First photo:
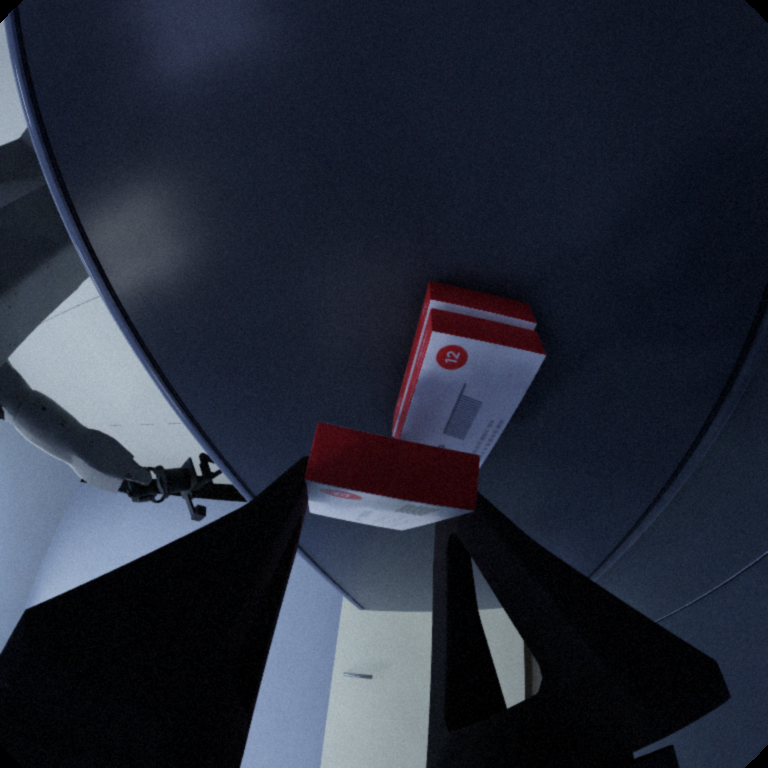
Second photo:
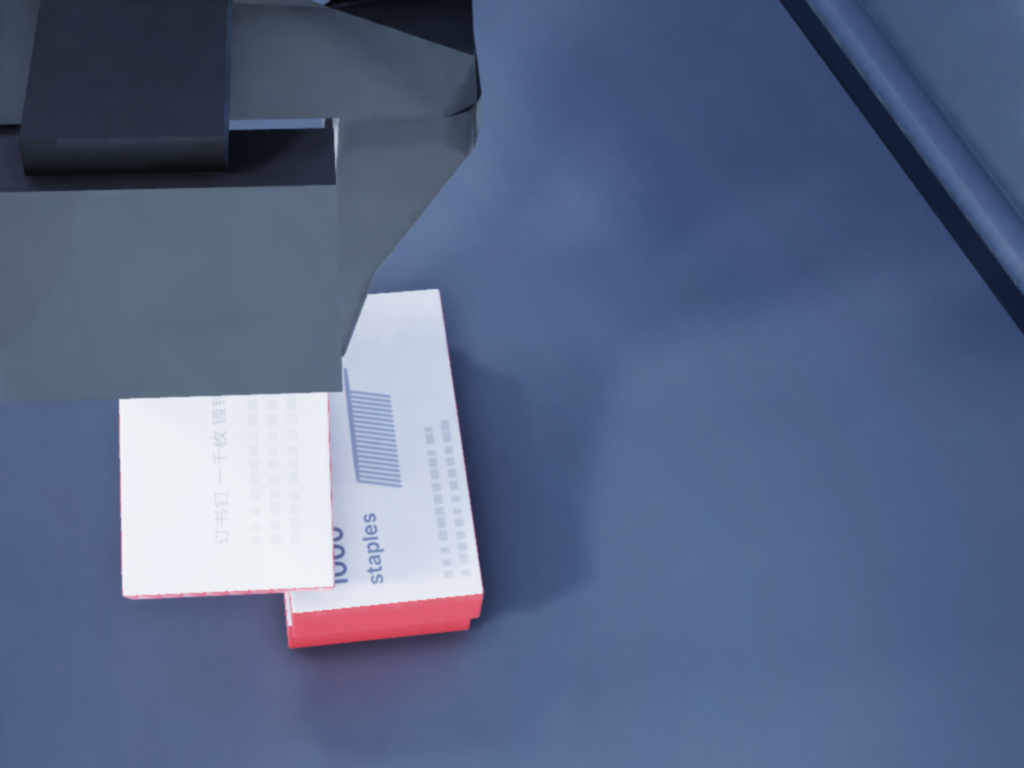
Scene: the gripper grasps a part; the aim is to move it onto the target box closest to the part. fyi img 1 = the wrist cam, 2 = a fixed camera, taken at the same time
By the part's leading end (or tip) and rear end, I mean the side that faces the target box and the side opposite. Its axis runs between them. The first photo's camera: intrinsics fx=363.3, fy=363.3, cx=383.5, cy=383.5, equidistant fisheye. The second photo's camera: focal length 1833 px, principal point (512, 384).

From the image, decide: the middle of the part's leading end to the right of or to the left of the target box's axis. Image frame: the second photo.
left

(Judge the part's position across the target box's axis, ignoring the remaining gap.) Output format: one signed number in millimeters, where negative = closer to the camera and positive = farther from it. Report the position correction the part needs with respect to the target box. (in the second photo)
3.5

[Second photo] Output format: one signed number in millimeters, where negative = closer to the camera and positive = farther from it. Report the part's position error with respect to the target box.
-3.5

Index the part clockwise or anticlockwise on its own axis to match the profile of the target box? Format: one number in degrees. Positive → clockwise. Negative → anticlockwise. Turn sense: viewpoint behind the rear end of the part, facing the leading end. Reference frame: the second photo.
-4

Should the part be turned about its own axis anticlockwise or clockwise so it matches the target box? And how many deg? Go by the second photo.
anticlockwise, 4°

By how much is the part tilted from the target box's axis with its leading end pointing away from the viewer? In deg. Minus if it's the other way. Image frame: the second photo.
19

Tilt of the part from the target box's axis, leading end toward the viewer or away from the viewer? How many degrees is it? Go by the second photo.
away, 19°
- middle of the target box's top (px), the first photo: (458, 420)
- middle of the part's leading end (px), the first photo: (376, 472)
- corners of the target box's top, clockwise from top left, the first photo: (431, 330), (549, 355), (474, 477), (389, 466)
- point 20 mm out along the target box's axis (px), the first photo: (462, 468)
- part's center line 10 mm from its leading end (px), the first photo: (370, 504)
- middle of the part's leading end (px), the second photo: (228, 407)
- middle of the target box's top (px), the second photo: (369, 442)
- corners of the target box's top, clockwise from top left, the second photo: (260, 299), (441, 285), (486, 595), (290, 616)
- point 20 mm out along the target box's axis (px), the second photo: (370, 395)
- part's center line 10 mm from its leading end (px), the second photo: (225, 399)
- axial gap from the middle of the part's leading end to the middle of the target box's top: 24.2 mm
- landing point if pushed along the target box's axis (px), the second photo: (235, 464)
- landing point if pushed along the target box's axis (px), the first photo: (383, 412)

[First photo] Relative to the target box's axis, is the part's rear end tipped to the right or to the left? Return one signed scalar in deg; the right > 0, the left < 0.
-6

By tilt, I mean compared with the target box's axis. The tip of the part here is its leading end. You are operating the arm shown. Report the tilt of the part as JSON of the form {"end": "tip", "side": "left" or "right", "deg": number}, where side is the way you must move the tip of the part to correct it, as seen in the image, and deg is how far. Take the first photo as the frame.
{"end": "tip", "side": "left", "deg": 6}
